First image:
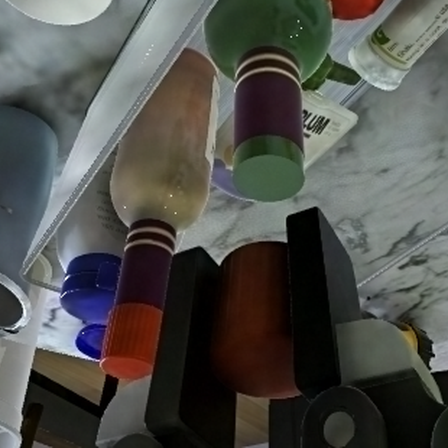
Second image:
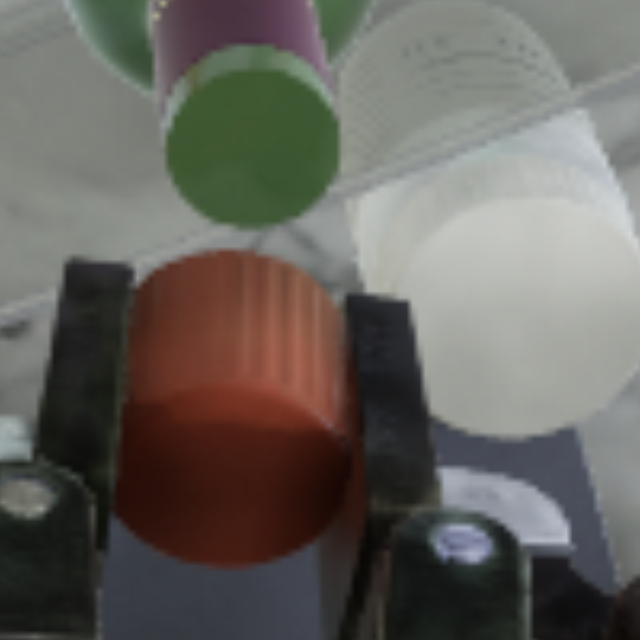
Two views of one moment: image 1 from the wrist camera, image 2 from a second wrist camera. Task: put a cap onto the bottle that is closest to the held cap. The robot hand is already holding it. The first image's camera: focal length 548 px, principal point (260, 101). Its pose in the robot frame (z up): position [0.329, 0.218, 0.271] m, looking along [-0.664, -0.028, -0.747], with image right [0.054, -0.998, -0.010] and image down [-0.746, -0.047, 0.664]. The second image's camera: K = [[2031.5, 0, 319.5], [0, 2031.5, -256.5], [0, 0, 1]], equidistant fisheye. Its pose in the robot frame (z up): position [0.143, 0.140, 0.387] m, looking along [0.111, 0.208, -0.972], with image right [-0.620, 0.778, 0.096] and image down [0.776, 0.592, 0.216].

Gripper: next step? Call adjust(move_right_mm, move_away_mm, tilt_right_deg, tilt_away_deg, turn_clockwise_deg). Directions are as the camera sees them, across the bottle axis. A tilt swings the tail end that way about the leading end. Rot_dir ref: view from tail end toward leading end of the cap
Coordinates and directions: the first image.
adjust(-0.5, 7.9, 1, 8, 0)
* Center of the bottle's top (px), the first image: (268, 179)
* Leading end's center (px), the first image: (270, 276)
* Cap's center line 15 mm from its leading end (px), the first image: (270, 336)
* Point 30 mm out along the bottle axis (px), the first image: (268, 275)
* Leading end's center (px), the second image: (228, 345)
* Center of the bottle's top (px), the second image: (253, 150)
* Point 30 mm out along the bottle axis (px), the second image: (273, 267)
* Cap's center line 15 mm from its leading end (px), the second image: (226, 437)
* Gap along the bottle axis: 34.9 mm
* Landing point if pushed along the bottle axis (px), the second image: (212, 199)
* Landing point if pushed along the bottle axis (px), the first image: (270, 160)

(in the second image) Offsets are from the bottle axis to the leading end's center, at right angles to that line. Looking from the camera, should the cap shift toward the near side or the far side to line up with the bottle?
Near side

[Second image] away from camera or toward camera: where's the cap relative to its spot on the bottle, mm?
away from camera, 5.7 mm
